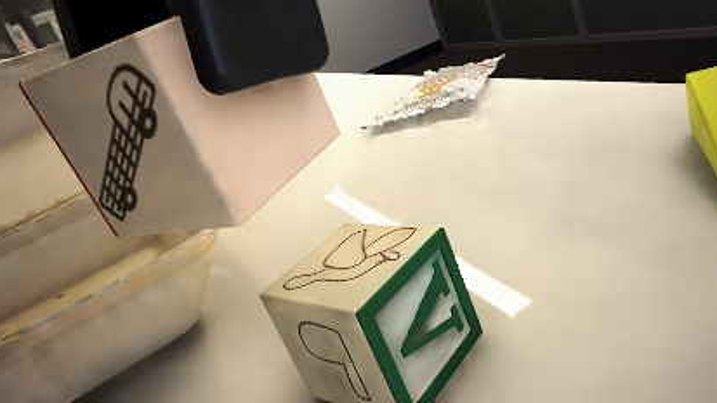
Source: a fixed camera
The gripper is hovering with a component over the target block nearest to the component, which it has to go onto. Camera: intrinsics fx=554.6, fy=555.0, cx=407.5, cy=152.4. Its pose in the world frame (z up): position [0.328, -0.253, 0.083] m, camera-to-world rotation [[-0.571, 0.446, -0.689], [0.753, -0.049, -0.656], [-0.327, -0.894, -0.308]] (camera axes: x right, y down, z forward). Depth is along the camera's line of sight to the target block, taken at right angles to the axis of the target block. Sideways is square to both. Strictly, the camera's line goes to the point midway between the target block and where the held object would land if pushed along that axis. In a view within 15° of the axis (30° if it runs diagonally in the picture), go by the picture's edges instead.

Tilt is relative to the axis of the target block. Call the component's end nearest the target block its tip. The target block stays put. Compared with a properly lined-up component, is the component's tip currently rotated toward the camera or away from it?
The tip is rotated 2° away from the camera.
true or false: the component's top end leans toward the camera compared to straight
true
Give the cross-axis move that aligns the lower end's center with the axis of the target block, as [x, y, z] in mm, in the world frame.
[-18.4, -2.4, 0.0]
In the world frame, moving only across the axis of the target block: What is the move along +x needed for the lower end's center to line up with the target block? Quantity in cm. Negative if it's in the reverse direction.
-1.84
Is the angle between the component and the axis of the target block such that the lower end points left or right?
right
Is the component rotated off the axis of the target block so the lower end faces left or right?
right
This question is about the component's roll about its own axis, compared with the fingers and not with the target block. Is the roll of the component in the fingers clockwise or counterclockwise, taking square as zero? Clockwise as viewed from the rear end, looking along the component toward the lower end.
counterclockwise
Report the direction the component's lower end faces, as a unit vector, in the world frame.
[-0.06, -0.01, -1.00]
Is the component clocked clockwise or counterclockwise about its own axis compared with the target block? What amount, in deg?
counterclockwise, 10 deg
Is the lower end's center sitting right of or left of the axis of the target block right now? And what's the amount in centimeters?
left, 1.42 cm
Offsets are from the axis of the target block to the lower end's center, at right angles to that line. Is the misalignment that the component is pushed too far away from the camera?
No
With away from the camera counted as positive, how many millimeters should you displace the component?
12.0 mm
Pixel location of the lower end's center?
(233, 184)
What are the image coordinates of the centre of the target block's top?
(350, 260)
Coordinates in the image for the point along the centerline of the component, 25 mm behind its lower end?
(160, 52)
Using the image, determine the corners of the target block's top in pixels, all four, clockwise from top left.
(256, 294), (345, 221), (444, 225), (357, 315)
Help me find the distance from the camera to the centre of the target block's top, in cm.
12.3 cm
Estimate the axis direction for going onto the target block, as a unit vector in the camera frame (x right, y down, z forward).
[0.33, 0.89, 0.31]
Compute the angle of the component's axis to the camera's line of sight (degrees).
74 deg
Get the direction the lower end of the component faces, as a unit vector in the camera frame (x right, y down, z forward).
[0.36, 0.86, 0.36]
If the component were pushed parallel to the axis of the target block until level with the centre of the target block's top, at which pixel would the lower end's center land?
(297, 316)
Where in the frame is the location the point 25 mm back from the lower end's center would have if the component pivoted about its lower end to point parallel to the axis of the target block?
(168, 49)
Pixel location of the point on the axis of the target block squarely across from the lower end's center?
(299, 140)
